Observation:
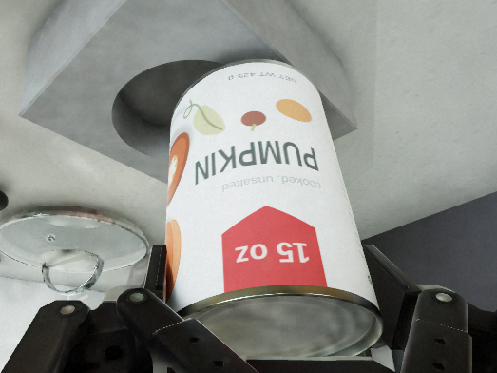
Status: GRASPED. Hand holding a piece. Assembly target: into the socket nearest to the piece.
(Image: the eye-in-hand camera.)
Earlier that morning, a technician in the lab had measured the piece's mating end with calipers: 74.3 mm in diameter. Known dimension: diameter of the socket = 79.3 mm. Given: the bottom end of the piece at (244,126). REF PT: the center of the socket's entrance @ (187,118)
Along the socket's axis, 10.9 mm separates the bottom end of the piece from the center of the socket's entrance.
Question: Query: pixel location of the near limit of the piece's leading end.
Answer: (244,56)
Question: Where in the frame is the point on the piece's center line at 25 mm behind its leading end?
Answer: (248,162)
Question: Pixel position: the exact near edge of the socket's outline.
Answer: (177,59)
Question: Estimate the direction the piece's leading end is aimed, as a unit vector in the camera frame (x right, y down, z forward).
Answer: [0.02, -0.82, 0.57]
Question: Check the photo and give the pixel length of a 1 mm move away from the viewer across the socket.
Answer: 1.3
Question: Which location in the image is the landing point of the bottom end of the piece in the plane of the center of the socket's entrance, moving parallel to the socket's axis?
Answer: (242,108)
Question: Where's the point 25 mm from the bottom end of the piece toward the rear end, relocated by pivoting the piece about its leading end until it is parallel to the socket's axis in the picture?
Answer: (249,169)
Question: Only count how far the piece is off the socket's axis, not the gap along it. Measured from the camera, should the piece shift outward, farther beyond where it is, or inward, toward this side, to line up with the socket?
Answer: Outward
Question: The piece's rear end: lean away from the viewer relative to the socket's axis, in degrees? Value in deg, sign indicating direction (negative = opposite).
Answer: -12.4
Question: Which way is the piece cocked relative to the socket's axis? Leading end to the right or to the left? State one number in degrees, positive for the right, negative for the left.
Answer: 0.8
